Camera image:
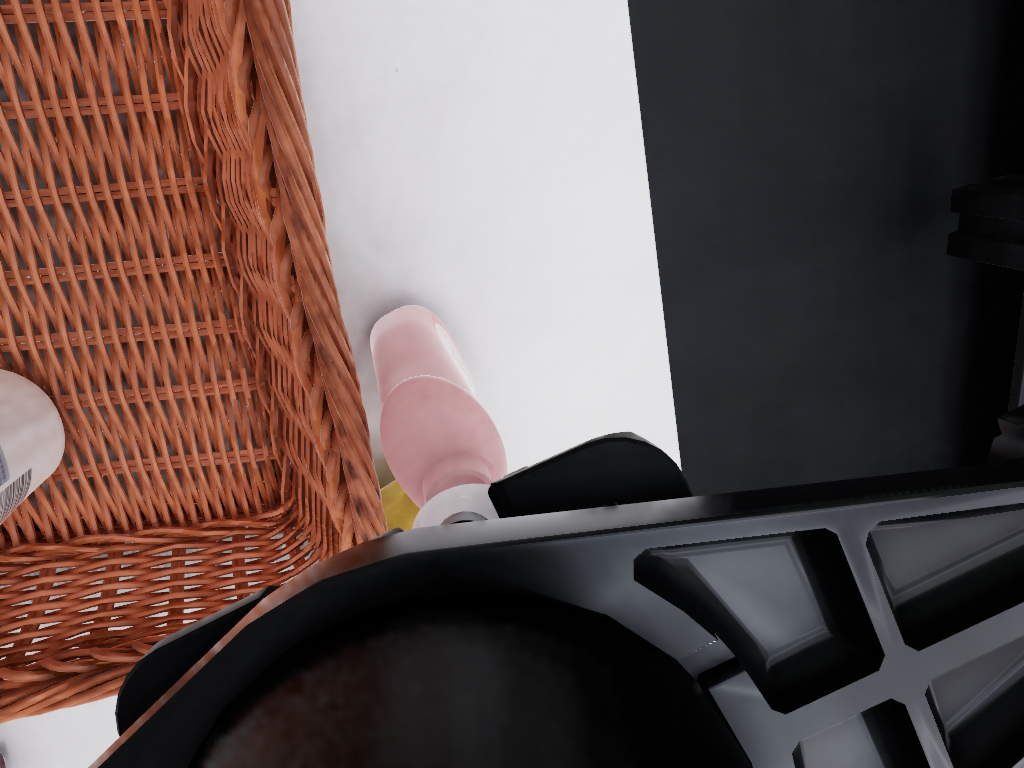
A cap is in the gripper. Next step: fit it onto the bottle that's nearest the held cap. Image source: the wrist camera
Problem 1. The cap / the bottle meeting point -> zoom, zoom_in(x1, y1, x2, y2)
zoom_in(390, 450, 580, 640)
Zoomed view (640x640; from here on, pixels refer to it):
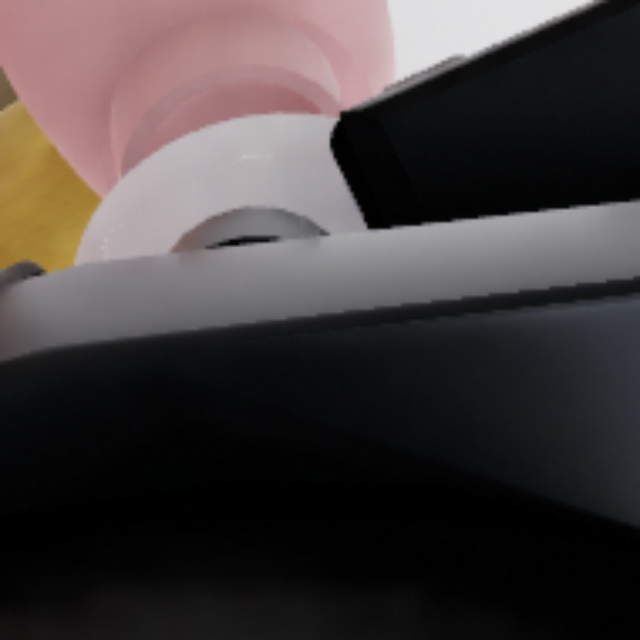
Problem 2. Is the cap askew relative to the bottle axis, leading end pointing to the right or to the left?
Right
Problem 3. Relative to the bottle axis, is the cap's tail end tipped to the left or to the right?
Left
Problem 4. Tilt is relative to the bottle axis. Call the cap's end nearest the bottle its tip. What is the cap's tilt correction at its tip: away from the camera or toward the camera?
The tip needs 4.1° away from the camera.
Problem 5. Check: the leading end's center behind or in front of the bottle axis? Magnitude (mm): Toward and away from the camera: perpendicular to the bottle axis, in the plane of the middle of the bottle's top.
In front, 0.6 mm
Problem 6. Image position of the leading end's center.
(269, 269)
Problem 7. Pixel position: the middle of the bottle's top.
(241, 171)
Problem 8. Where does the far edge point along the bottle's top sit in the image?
(268, 269)
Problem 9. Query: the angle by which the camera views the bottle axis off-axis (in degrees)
32.5°
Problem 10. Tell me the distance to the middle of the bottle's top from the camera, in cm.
17.0 cm
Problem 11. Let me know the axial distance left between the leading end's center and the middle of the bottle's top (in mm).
14.6 mm
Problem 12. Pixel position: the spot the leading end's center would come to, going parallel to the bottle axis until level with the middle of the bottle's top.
(240, 164)
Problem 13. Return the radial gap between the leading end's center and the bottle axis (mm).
0.6 mm
